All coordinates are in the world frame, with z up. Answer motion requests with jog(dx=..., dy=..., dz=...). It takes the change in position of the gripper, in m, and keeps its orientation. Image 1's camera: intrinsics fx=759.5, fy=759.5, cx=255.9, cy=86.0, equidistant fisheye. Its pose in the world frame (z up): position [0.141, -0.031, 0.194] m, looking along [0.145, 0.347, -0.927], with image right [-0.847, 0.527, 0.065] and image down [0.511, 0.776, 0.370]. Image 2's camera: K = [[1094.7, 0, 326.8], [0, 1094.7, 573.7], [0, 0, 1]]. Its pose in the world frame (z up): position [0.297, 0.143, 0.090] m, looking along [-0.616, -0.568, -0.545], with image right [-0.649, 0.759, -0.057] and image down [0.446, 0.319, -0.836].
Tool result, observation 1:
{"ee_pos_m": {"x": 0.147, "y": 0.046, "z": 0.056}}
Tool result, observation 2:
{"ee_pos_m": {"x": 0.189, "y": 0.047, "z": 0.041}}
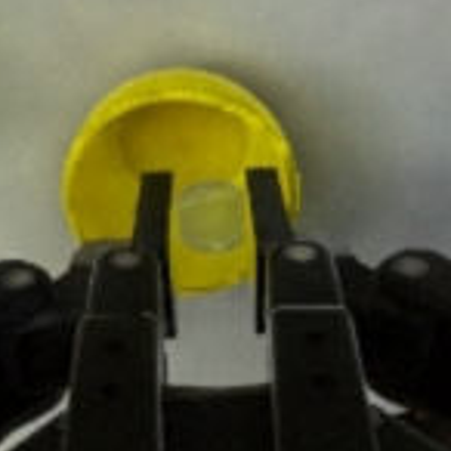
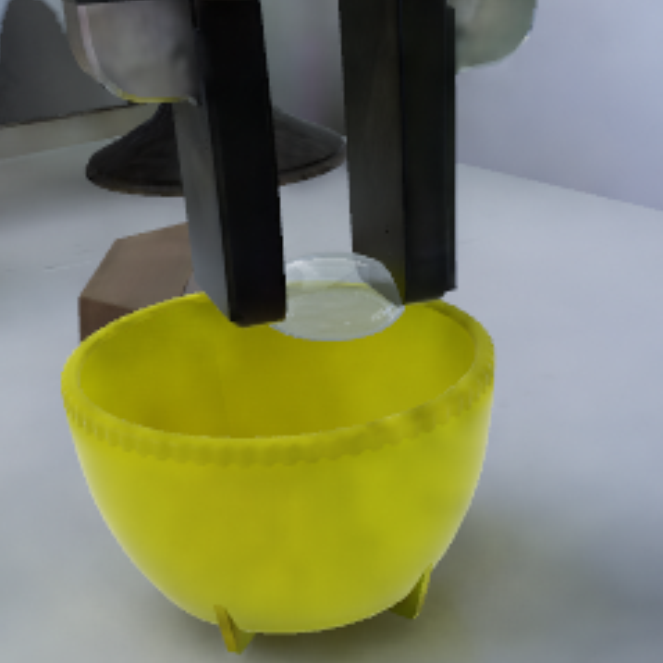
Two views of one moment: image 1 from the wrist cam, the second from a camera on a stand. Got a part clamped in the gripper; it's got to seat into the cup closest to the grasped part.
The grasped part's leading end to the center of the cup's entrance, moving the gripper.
jog(dx=0.006, dy=-0.005, dz=-0.004)
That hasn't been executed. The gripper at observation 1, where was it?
{"x": 0.147, "y": 0.046, "z": 0.056}
